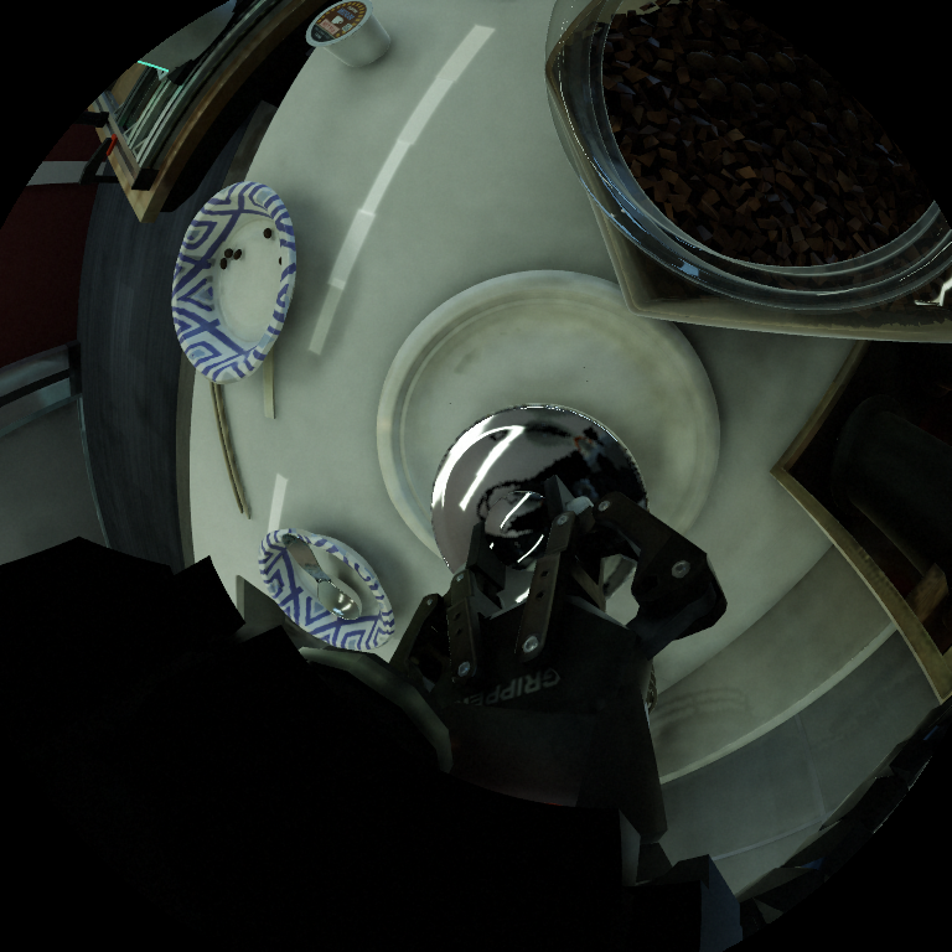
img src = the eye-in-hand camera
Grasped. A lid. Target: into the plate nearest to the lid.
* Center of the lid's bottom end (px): (538, 513)

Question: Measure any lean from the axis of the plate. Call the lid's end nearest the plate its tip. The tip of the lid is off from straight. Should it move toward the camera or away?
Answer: toward

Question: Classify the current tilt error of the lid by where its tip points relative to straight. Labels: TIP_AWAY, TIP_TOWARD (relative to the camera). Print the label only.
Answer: TIP_AWAY
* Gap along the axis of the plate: 20.3 mm
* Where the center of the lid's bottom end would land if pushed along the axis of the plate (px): (540, 497)

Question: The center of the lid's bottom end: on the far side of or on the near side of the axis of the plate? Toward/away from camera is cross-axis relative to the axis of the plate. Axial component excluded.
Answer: Far side
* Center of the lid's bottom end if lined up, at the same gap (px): (545, 475)

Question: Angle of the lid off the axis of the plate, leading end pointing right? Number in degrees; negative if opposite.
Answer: 9
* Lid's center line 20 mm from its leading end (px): (531, 522)
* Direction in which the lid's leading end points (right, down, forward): [0.34, -0.15, 0.93]
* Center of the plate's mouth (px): (546, 461)
